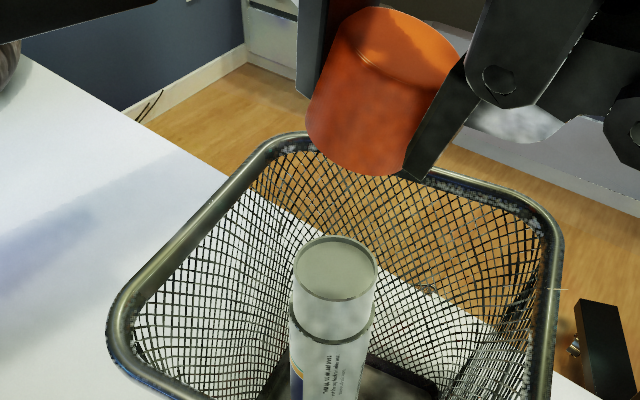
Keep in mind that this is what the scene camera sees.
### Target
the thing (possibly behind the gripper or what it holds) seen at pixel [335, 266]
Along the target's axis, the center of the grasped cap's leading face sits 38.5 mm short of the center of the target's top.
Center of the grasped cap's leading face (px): (359,132)
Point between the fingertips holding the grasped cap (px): (379,108)
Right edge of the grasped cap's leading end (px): (411,149)
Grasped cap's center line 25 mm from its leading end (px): (404,44)
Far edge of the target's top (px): (338,235)
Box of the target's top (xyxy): [293, 235, 378, 301]
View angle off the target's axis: 39°
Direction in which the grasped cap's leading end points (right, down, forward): [-0.30, 0.60, 0.75]
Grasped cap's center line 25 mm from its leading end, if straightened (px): (370,30)
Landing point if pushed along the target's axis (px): (347,240)
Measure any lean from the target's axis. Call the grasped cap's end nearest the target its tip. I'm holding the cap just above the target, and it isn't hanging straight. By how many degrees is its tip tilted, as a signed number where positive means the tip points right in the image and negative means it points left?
-16°
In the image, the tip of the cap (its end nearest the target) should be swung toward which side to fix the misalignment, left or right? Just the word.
right
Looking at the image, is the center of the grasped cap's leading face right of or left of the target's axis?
Right
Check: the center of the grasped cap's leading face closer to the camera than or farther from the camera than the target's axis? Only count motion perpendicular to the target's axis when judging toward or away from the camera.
Farther
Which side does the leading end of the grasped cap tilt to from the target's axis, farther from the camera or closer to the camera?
Farther
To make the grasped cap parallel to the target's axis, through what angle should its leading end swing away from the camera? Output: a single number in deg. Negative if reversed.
-7
